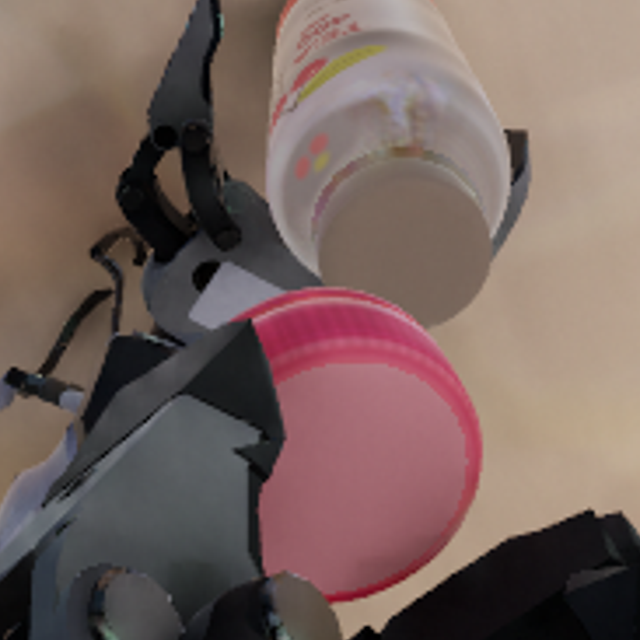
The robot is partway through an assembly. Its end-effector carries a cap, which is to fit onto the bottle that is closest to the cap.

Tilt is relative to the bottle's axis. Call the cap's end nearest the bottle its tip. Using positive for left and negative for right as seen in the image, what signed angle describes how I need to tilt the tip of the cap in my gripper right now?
-12°
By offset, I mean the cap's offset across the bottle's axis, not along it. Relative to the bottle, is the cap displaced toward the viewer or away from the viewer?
Toward the viewer
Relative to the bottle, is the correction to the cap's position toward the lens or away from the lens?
Away from the lens
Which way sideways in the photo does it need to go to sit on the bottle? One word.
right
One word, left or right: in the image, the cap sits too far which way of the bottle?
left
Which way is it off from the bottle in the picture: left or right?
Left
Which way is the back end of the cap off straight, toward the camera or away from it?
Toward the camera, by 9°.
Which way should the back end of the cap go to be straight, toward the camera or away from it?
Away from the camera, by 9°.
